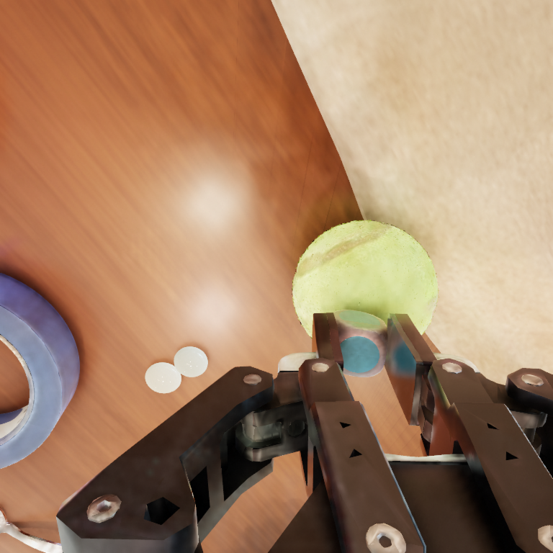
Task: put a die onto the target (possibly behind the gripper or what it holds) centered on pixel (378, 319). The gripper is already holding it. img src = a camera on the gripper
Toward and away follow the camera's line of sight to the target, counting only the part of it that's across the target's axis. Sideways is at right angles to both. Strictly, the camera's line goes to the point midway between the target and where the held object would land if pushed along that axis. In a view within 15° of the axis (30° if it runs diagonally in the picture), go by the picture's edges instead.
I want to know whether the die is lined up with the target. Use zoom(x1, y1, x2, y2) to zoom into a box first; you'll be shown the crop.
zoom(280, 250, 450, 420)
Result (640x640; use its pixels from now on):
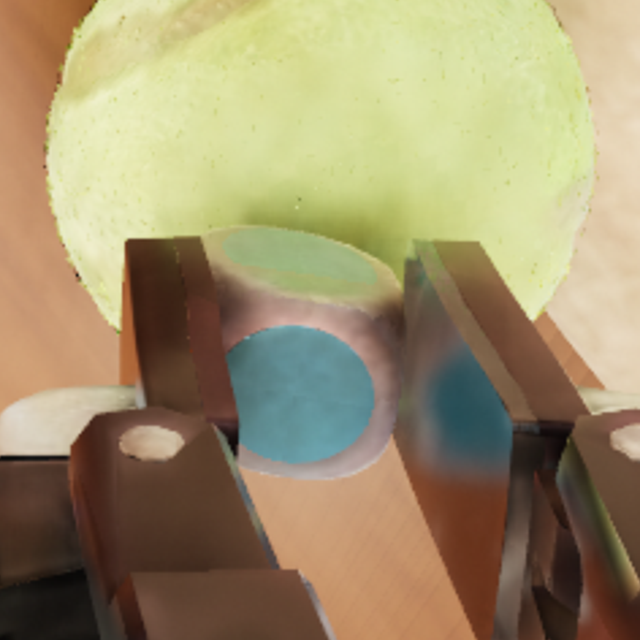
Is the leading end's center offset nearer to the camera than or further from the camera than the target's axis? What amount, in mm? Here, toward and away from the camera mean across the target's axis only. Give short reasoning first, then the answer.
Leading end at [274, 307], target at [370, 264]
Gap along the axis ≈ 1.2 mm
Pushed straight on, it lands at [272, 302]
Its miss has a component of 1.1 px further from the camera
Scale that way ≈ 8.49 px/mm
Offset = 1.1 / 8.49 = 0.1 mm
=> Further, 0.1 mm
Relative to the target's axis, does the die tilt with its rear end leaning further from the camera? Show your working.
If it were straight, the die would be seen about 29° from end-on
It's seen about 23° from end-on
Its rear end leans 29 - 23 = 6° nearer to the camera, so its leading end points further from the camera
=> No
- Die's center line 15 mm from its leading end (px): [295, 365]
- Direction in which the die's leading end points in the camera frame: [0.02, -0.25, 0.97]
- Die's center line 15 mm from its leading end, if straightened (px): [299, 380]
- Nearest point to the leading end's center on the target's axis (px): [372, 268]
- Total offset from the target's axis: 10.9 mm
